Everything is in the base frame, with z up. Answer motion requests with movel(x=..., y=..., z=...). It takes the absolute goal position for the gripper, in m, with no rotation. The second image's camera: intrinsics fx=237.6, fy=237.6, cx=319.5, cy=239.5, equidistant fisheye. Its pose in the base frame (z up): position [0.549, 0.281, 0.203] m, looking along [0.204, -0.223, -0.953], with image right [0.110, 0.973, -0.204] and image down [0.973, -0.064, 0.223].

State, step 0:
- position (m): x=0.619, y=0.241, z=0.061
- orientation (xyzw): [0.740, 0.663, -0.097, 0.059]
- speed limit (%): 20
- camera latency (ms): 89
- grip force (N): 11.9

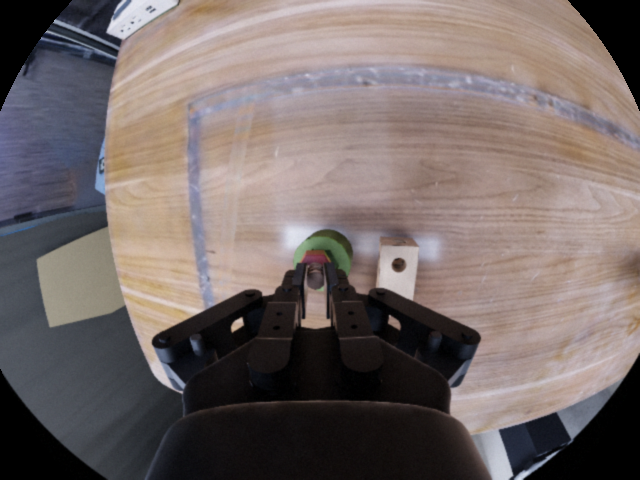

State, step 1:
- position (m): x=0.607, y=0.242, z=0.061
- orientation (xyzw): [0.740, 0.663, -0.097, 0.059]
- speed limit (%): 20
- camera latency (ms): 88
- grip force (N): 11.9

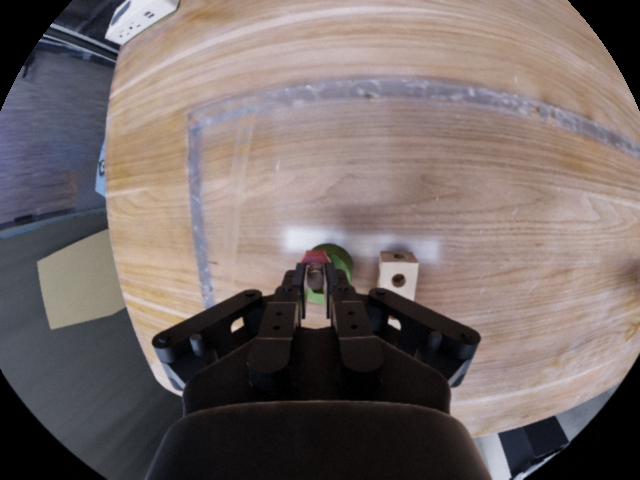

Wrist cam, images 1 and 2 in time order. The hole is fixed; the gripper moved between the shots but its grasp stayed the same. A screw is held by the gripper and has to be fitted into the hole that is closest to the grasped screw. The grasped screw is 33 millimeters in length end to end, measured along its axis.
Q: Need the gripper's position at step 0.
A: x=0.619, y=0.241, z=0.061
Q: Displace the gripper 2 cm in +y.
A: movel(x=0.607, y=0.262, z=0.061)
